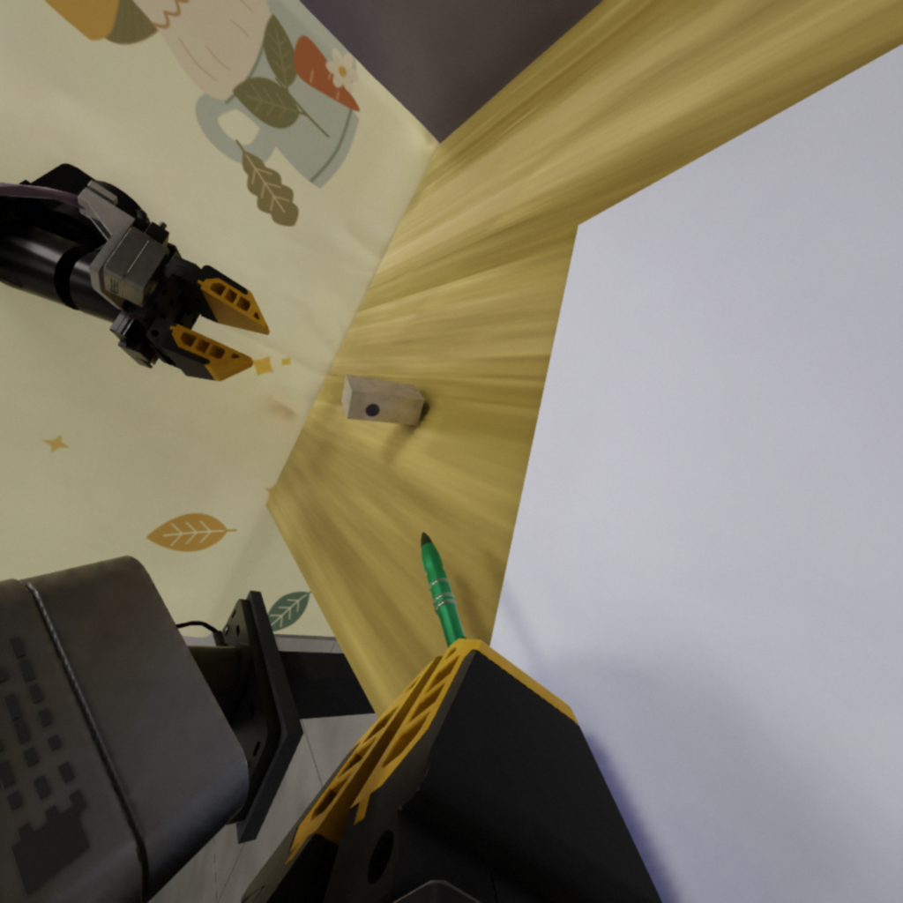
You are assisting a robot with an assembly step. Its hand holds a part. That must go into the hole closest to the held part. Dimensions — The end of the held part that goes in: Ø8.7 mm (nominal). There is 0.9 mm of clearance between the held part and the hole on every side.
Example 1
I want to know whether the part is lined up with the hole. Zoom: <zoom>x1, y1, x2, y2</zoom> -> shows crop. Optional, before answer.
<zoom>270, 340, 550, 620</zoom>
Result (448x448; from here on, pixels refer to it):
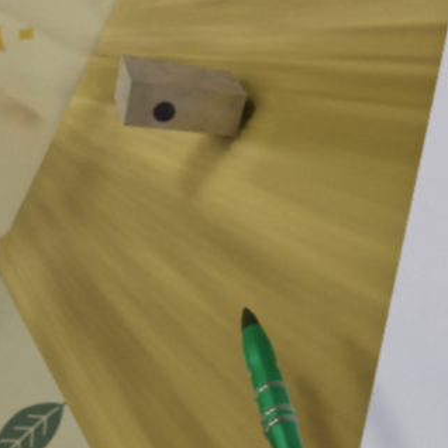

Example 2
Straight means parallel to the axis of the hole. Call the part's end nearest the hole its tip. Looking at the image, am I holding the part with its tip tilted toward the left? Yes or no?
No

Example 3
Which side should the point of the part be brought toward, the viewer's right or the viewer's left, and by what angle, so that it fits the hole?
The viewer's left, 4.5°

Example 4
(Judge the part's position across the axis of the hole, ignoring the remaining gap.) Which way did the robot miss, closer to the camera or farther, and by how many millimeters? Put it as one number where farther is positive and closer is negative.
+4.9 mm
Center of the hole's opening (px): (164, 112)
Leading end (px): (245, 309)
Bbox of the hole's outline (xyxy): [152, 101, 175, 122]
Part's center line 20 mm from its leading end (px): (261, 362)
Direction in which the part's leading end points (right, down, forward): [-0.29, -0.57, 0.77]
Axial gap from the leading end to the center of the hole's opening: 122.7 mm
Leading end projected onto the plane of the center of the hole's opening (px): (166, 121)
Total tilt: 4.5°
